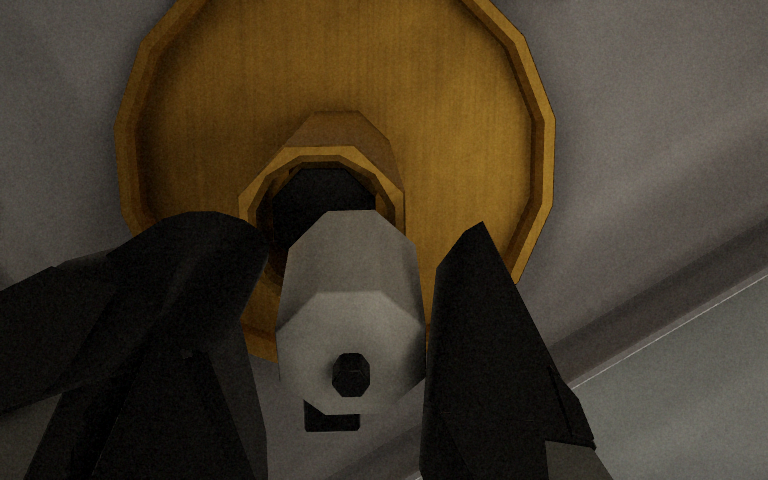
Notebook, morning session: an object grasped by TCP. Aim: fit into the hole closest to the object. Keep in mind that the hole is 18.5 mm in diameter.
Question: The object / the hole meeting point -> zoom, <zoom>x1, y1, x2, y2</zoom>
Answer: <zoom>110, 40, 520, 450</zoom>
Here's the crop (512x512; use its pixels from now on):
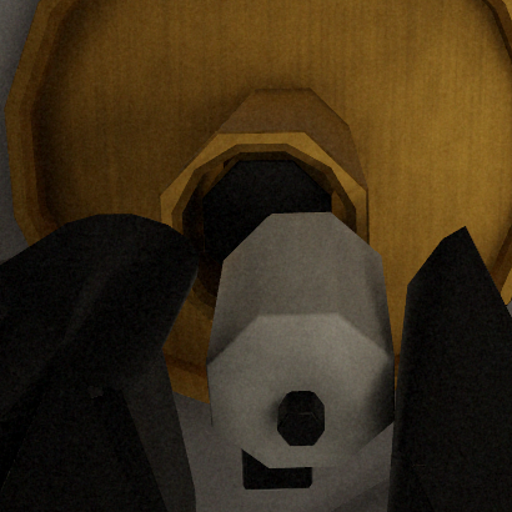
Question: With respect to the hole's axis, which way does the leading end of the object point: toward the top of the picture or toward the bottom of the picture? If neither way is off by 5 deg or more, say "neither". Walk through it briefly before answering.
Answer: Leading end at (304, 272)
20 mm back along its center line: (301, 381)
If it were straight, that would be at (301, 329)
The difference has a component of 53.7 px toward the bottom of the picture
At about 10.95 px/mm, that's 53.7 / 10.95 = 4.9 mm
Its rear end leans asin(4.9 / 20) = 14° that way, so its leading end points toward the top of the picture
Final answer: Up
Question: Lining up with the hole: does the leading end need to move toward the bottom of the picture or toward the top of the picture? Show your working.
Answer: Leading end at (304, 272), hole at (264, 235)
Gap along the axis ≈ 5.3 mm
Pushed straight in, it lands at (304, 260)
Its miss has a component of 26.0 px toward the bottom of the picture
Scale that way ≈ 8.83 px/mm
Offset = 26.0 / 8.83 = 2.9 mm
Final answer: Up
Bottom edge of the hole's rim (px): (266, 319)
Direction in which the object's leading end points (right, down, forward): [-0.02, -0.46, 0.89]
